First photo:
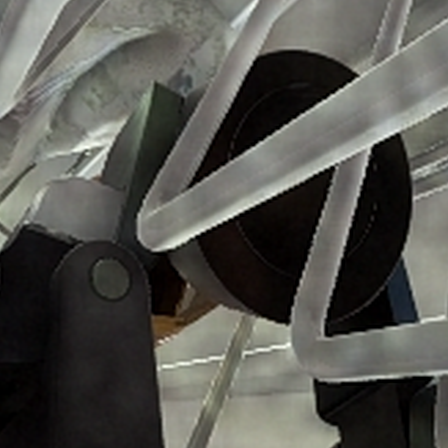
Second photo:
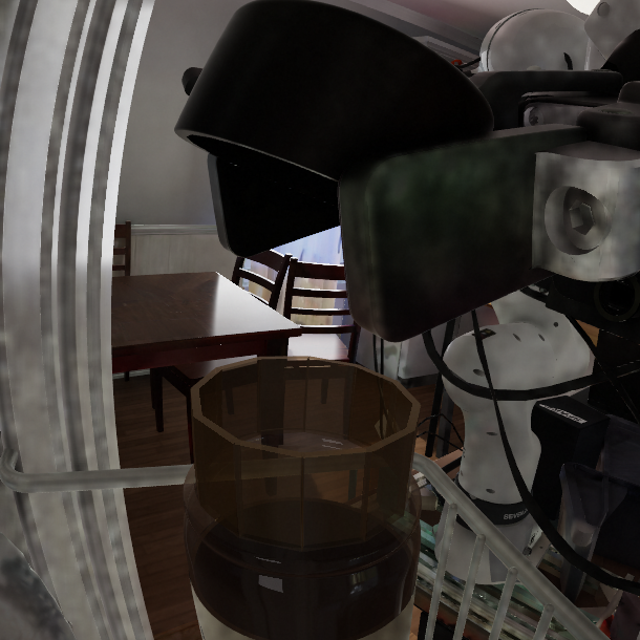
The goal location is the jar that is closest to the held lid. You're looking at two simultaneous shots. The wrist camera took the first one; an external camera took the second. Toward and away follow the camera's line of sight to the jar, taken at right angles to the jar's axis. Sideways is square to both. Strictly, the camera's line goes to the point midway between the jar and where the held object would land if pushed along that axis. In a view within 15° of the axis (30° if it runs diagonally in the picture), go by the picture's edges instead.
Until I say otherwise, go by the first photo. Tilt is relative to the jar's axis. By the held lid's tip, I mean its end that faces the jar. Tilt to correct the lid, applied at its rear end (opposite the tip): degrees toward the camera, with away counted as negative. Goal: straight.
-12°
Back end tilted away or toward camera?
toward
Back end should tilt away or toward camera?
away
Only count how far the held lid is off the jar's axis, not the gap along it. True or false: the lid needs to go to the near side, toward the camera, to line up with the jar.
True
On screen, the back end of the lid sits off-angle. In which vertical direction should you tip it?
Up
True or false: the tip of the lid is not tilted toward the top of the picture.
False
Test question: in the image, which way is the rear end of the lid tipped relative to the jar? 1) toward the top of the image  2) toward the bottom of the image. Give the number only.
2
